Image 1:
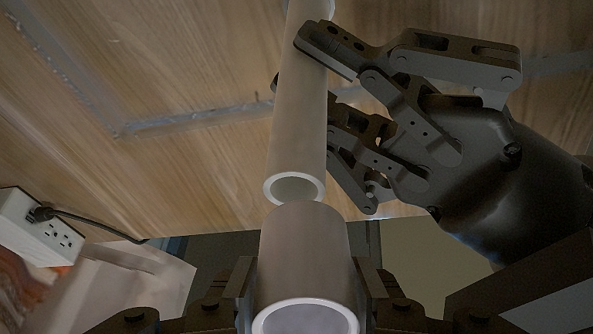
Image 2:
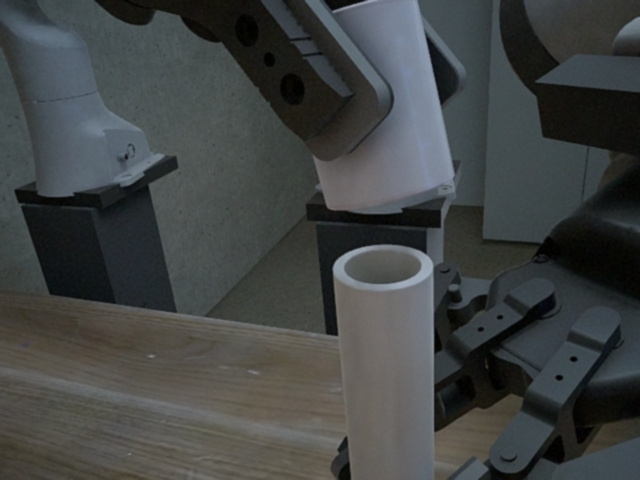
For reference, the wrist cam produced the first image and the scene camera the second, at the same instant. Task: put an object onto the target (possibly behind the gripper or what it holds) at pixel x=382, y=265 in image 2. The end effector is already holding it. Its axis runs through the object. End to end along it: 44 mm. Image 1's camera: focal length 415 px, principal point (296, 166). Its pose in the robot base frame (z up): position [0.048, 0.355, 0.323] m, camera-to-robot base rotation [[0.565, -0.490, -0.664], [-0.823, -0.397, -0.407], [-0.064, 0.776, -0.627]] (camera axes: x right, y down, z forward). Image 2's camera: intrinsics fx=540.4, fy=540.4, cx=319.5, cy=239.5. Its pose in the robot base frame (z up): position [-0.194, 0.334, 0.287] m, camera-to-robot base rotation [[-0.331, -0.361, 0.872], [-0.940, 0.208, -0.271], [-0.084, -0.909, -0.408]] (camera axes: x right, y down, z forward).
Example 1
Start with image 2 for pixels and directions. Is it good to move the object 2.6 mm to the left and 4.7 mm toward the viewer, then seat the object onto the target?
Not yet. Swing the object's back end 11° to the right and 11° toward the viewer, pivoting on its leading end. Then make that move, and push it straight on.
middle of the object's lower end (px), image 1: (304, 231)
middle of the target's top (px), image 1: (293, 191)
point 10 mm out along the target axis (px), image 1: (292, 211)
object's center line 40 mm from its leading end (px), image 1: (305, 321)
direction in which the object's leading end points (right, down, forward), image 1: [0.00, -0.58, 0.81]
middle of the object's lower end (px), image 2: (389, 191)
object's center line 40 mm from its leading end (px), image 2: (352, 35)
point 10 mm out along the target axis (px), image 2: (381, 230)
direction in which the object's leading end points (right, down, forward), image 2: [0.26, 0.94, 0.20]
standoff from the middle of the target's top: 19.1 mm
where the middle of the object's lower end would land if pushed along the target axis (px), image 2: (391, 257)
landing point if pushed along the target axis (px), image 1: (306, 192)
